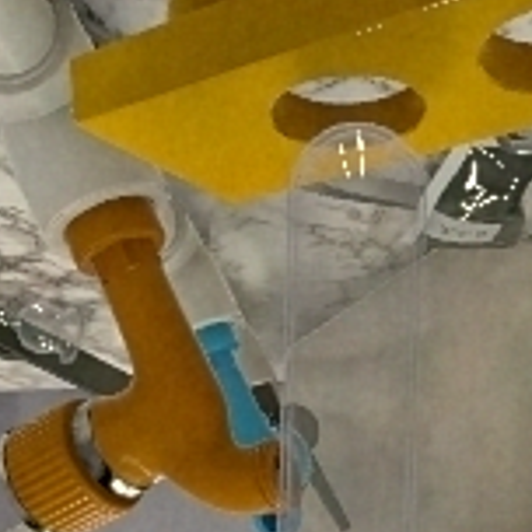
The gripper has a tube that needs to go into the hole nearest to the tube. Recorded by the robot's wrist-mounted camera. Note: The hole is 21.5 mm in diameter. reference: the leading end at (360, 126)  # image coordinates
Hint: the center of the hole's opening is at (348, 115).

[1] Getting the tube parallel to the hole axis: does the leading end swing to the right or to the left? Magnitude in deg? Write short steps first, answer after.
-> Leading end at (360, 126)
50 mm back along its center line: (347, 483)
If it were straight, that would be at (371, 482)
The difference has a component of 24.5 px to the left
At about 7.05 px/mm, that's 24.5 / 7.05 = 3.5 mm
Its back end leans asin(3.5 / 50) = 4° that way, so its leading end points to the right
So: Left, 4°
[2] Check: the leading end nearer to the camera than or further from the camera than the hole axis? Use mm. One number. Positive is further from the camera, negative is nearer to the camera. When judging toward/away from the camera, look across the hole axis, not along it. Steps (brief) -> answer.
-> Leading end at (360, 126), hole at (348, 115)
Gap along the axis ≈ 2.8 mm
Pushed straight in, it lands at (359, 106)
Its miss has a component of 7.9 px nearer to the camera
Scale that way ≈ 3.23 px/mm
Offset = 7.9 / 3.23 = 2.4 mm
So: -2.4
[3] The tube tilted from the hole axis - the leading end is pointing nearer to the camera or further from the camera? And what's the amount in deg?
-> Nearer, 5°
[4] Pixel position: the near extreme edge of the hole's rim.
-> (346, 76)
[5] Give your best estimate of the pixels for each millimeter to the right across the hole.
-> 7.0
